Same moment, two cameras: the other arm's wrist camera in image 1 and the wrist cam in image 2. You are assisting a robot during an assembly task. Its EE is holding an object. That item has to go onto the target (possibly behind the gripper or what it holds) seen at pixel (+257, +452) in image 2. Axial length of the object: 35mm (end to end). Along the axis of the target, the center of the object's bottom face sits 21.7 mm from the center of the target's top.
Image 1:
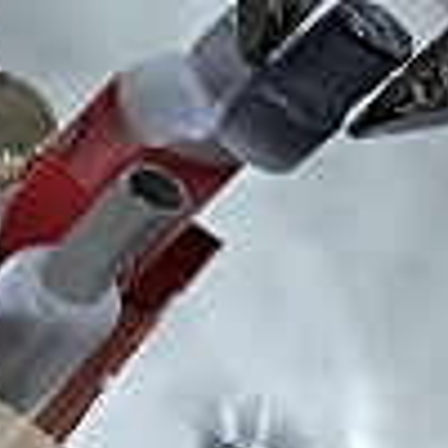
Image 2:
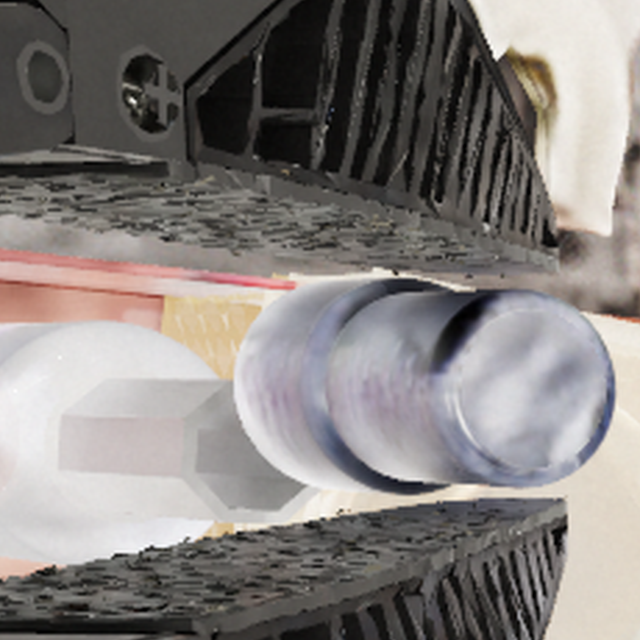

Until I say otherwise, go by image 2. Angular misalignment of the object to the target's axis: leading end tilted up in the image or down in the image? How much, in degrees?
0°

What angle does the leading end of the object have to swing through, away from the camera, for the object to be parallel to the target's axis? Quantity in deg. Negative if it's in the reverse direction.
-1

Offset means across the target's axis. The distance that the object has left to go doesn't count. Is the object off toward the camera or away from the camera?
toward the camera

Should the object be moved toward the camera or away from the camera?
away from the camera
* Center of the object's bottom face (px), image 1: (255, 138)
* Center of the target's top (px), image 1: (156, 189)
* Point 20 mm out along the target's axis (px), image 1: (217, 127)
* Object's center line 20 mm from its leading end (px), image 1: (323, 74)
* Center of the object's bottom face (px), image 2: (343, 385)
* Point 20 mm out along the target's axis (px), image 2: (352, 457)
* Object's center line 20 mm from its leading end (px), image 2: (447, 387)
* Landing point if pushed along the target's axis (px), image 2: (240, 385)
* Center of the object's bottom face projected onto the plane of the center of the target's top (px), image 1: (187, 204)

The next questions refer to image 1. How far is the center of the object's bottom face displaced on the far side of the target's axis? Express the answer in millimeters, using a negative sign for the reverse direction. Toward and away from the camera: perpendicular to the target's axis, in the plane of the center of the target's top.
2.0
